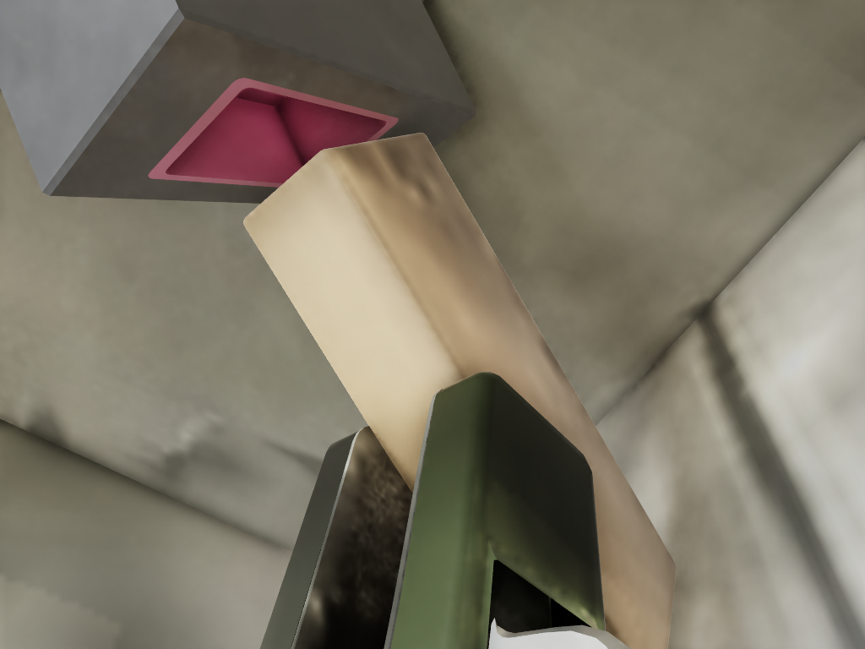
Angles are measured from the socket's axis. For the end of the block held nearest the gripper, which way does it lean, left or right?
right

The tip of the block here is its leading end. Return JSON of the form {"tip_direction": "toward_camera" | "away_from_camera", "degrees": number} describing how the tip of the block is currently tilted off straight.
{"tip_direction": "toward_camera", "degrees": 10}

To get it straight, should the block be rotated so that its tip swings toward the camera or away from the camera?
Away from the camera

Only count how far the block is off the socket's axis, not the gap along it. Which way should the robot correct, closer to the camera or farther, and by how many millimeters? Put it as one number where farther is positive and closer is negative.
+1 mm

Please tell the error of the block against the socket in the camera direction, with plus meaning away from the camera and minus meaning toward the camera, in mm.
-1 mm

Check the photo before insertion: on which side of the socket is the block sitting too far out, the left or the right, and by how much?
The right, 5 mm

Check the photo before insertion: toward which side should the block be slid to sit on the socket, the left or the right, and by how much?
The left, 5 mm

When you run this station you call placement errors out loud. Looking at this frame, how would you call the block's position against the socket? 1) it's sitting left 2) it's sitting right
2
